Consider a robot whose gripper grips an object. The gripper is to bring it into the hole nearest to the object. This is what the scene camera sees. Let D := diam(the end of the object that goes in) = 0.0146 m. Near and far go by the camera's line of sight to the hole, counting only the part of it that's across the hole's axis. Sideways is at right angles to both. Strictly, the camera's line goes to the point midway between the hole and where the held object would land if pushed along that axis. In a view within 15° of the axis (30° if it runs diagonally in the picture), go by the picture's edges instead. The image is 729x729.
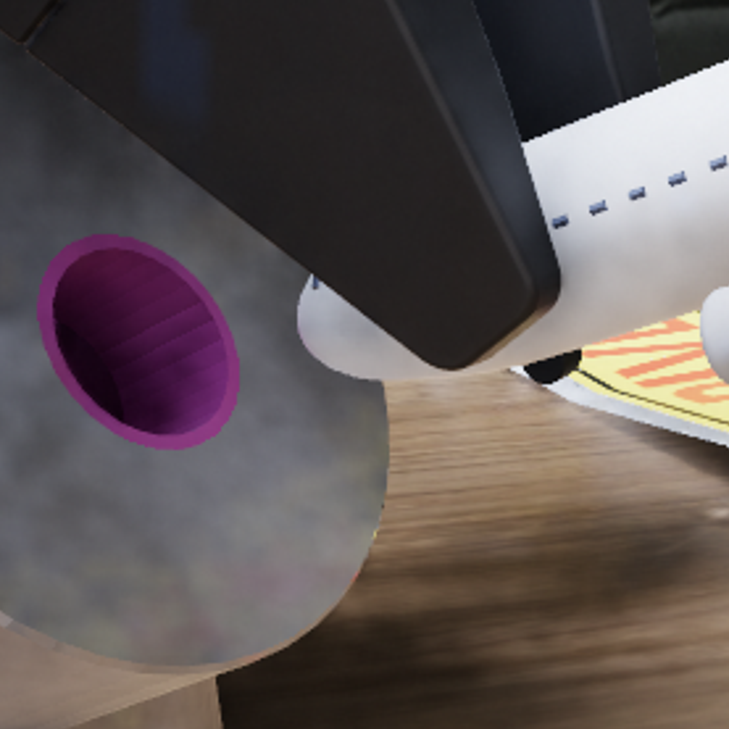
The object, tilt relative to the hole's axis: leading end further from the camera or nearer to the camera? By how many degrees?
further, 2 deg
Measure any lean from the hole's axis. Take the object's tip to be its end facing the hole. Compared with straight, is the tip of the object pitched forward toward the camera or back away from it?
The tip is pitched back away from the camera.
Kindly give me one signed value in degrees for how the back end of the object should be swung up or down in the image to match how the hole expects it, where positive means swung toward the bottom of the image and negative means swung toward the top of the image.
-5°
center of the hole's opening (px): (145, 341)
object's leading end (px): (312, 333)
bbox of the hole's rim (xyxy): [53, 248, 228, 435]
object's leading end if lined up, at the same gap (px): (294, 264)
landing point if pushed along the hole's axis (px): (161, 406)
